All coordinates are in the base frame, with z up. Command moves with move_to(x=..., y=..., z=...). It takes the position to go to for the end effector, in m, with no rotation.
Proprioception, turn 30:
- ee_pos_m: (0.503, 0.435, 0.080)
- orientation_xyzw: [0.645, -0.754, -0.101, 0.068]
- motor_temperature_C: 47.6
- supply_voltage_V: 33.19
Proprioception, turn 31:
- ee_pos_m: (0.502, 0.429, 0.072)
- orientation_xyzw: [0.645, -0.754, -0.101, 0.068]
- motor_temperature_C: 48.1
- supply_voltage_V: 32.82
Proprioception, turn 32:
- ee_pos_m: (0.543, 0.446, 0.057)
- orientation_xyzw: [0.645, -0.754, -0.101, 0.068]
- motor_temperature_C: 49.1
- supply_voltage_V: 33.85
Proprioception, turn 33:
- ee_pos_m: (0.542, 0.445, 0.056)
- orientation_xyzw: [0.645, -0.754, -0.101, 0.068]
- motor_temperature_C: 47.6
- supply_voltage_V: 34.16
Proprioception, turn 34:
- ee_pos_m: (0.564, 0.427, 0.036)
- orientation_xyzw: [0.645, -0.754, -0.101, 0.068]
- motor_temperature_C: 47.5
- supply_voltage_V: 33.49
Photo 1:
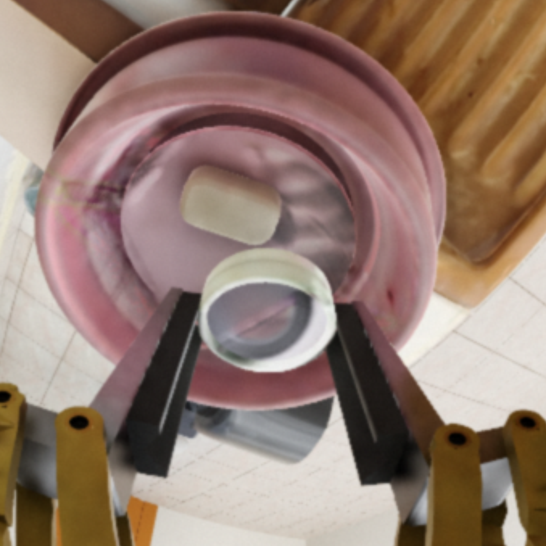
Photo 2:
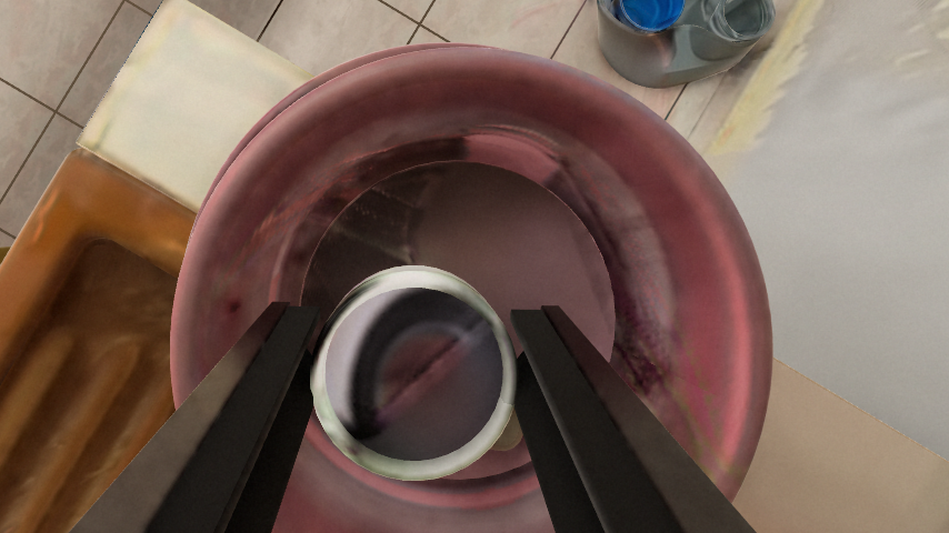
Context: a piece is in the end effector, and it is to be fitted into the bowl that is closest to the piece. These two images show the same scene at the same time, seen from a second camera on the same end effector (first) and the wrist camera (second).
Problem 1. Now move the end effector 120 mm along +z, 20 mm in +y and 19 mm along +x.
move_to(x=0.583, y=0.447, z=0.156)
